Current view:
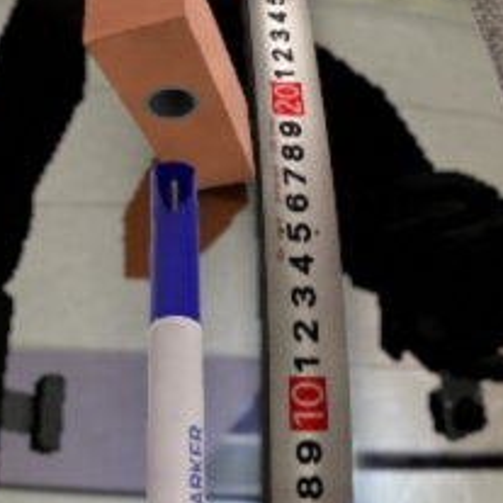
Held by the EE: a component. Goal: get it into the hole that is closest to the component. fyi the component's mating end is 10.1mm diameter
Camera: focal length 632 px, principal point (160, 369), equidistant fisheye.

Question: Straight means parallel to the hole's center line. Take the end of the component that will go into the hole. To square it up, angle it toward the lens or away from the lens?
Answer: Toward the lens
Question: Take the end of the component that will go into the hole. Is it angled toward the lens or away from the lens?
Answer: Away from the lens
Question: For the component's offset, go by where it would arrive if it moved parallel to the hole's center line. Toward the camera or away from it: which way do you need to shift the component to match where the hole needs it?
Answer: Toward
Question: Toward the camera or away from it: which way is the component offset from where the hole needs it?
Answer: Away
